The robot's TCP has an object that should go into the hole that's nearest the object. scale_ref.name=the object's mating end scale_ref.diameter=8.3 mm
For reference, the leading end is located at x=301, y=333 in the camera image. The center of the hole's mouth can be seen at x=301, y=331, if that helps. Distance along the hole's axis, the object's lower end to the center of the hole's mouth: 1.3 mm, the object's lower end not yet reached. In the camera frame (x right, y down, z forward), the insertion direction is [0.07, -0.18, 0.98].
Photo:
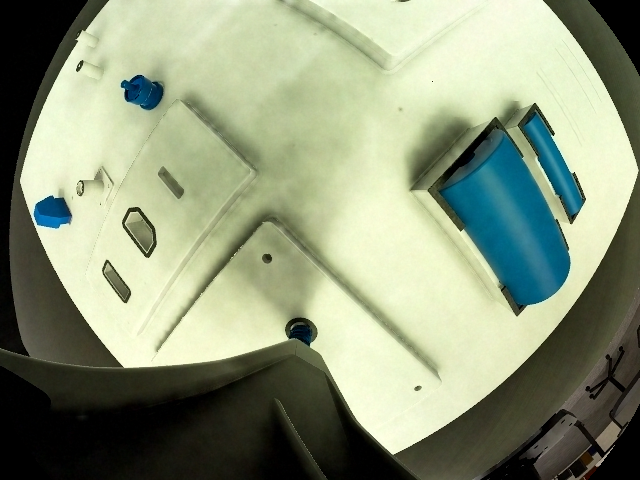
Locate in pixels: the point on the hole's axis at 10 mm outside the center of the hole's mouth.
x=297, y=345
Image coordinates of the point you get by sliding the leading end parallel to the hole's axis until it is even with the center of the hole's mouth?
x=301, y=331
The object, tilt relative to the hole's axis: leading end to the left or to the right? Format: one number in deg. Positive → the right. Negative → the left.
-1
